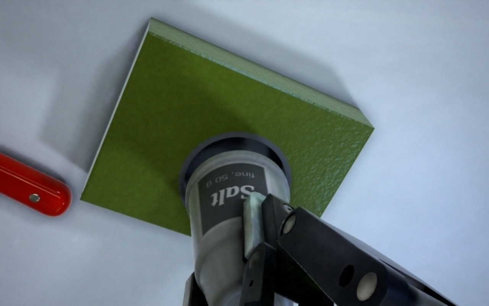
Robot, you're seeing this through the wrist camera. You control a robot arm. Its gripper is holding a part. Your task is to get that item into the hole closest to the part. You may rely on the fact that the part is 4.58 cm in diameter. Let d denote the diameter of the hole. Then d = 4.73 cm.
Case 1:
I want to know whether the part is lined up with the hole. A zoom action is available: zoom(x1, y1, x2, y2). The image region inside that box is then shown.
zoom(130, 50, 320, 240)
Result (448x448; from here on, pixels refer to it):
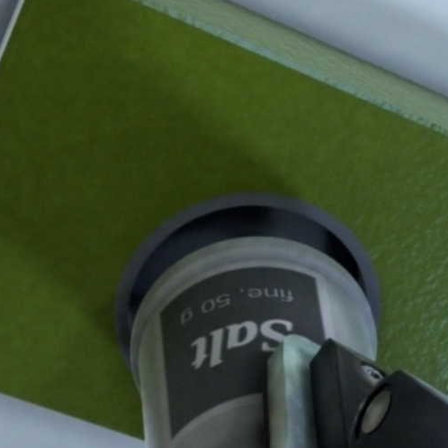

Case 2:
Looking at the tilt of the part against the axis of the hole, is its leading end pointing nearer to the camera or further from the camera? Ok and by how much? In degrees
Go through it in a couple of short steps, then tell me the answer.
If it were straight, the part would be seen about 31° from end-on
It's seen about 33° from end-on
Its back end leans 33 - 31 = 2° further from the camera, so its leading end points nearer to the camera
Answer: nearer, 2°

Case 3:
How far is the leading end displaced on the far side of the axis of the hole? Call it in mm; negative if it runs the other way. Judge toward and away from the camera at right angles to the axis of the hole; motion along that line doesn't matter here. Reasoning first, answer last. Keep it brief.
Leading end at x=252, y=340, hole at x=248, y=315
Gap along the axis ≈ 11.4 mm
Pushed straight in, it lands at x=247, y=311
Its miss has a component of 4.3 px nearer to the camera
Scale that way ≈ 4.44 px/mm
Offset = 4.3 / 4.44 = 1.0 mm
Answer: -1.0

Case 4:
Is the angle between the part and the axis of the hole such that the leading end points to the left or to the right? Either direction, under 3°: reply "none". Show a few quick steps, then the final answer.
Leading end at x=252, y=340
20 mm back along its center line: x=261, y=403
If it were straight, that would be at x=263, y=399
The difference has a component of 2.5 px to the left
At about 5.72 px/mm, that's 2.5 / 5.72 = 0.4 mm
Its back end leans asin(0.4 / 20) = 1° that way, so its leading end points to the right
Answer: none

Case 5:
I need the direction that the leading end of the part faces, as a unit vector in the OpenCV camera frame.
[-0.09, -0.48, 0.87]

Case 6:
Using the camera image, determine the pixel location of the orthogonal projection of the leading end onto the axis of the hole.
x=253, y=345

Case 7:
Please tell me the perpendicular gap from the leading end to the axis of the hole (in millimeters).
1.0 mm
